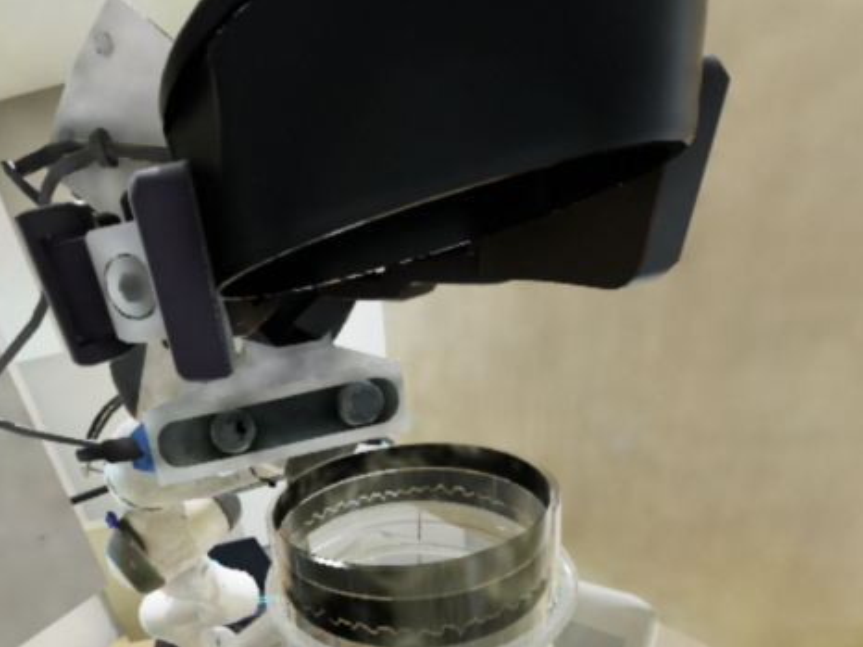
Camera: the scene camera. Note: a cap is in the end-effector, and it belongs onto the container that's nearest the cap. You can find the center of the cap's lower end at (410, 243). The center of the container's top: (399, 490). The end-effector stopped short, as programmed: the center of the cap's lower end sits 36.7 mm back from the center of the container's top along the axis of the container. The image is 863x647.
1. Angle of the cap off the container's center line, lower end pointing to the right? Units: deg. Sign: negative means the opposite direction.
+3
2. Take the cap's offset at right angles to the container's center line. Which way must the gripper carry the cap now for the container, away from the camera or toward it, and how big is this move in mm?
Away from the camera, 2.7 mm.
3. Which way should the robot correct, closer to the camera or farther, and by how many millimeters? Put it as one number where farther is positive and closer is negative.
+2.7 mm
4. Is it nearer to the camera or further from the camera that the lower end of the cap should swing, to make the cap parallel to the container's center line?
Further
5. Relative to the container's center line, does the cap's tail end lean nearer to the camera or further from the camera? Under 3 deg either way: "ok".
Further
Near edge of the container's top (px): (400, 572)
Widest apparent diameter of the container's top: 298 px
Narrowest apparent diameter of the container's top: 128 px
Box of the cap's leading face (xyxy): [207, 136, 694, 300]
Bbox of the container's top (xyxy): [264, 440, 562, 572]
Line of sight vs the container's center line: 64 deg
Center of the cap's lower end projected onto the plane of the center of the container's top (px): (425, 495)
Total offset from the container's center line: 5.0 mm
